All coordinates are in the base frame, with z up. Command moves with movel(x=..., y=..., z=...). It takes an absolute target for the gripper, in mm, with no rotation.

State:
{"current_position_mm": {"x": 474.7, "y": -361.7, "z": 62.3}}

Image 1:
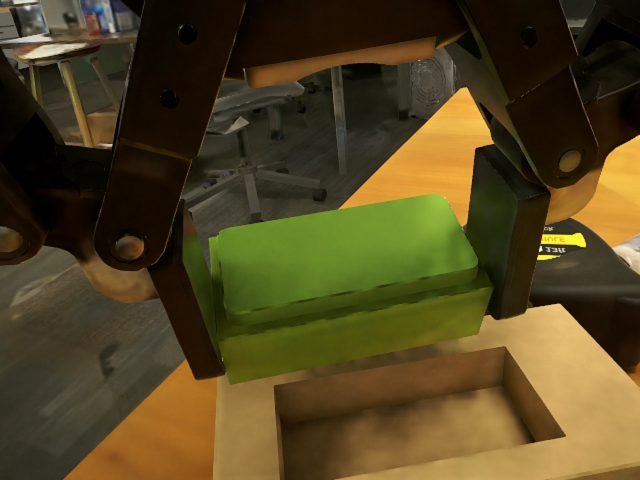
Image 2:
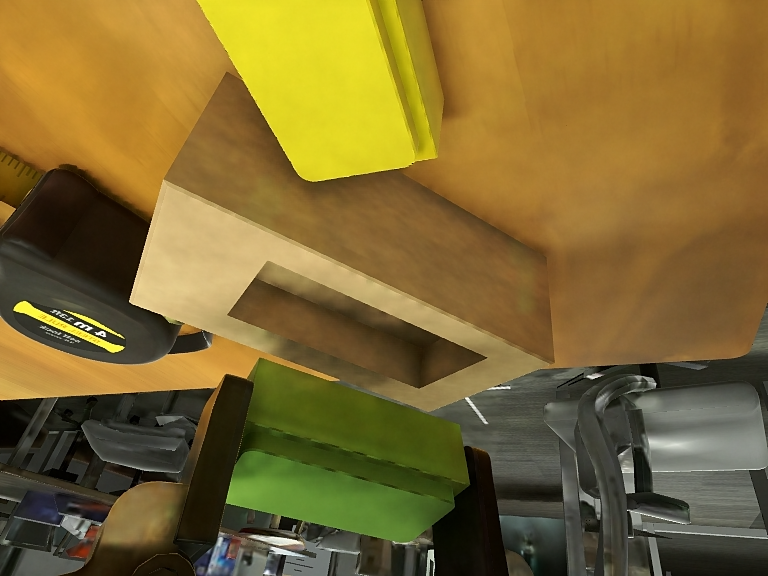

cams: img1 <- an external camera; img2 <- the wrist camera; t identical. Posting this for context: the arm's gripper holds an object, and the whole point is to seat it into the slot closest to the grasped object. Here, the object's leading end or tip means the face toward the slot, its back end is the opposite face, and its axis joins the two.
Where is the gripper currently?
{"x": 474.7, "y": -361.7, "z": 62.3}
